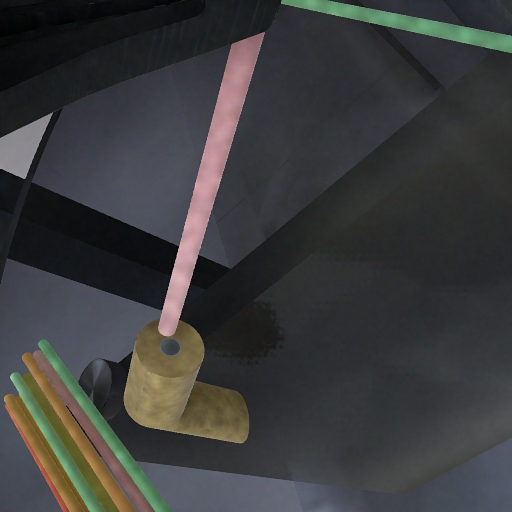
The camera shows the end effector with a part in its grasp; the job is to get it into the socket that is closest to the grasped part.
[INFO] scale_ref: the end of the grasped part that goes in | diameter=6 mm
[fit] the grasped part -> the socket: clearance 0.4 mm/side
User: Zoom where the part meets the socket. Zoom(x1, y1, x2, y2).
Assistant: zoom(100, 250, 220, 370)
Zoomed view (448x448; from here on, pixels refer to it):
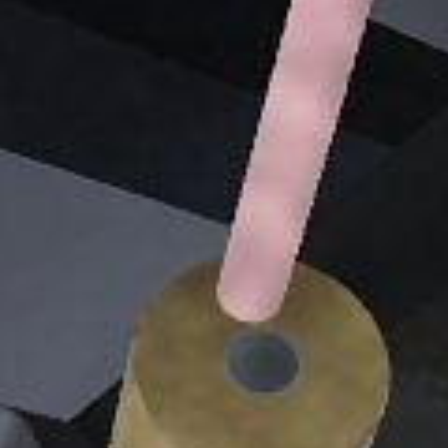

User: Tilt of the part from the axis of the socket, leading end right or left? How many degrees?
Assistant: 0°
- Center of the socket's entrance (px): (262, 362)
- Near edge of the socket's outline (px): (254, 392)
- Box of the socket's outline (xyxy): [227, 331, 297, 393]
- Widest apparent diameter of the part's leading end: 66 px
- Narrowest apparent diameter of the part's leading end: 55 px
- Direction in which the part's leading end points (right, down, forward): [-0.25, 0.62, 0.75]
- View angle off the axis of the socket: 32°

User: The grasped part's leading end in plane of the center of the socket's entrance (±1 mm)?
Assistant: No
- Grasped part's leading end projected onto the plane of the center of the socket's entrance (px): (233, 355)
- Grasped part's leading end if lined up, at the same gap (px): (280, 301)
